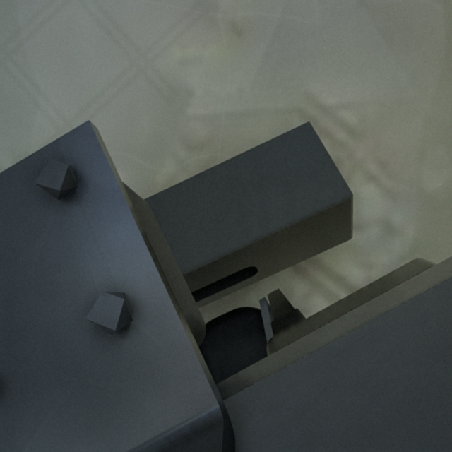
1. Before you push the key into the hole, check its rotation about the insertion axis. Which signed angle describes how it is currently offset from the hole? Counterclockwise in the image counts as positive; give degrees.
-3°
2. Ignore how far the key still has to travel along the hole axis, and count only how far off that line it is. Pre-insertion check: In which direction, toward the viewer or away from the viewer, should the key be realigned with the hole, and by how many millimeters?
Toward the viewer, 7.6 mm
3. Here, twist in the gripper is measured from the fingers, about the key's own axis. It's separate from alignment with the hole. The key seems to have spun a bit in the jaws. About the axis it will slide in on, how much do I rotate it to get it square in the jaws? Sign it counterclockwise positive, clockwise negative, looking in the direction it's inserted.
5°
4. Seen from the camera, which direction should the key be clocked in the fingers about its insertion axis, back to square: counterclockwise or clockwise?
counterclockwise
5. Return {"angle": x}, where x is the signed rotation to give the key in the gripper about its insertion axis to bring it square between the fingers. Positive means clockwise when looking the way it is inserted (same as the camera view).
{"angle": -5}
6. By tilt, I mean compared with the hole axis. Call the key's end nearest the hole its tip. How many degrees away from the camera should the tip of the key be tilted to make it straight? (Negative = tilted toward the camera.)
-5°
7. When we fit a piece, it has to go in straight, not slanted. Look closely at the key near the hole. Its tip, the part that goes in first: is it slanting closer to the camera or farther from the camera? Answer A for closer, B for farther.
B
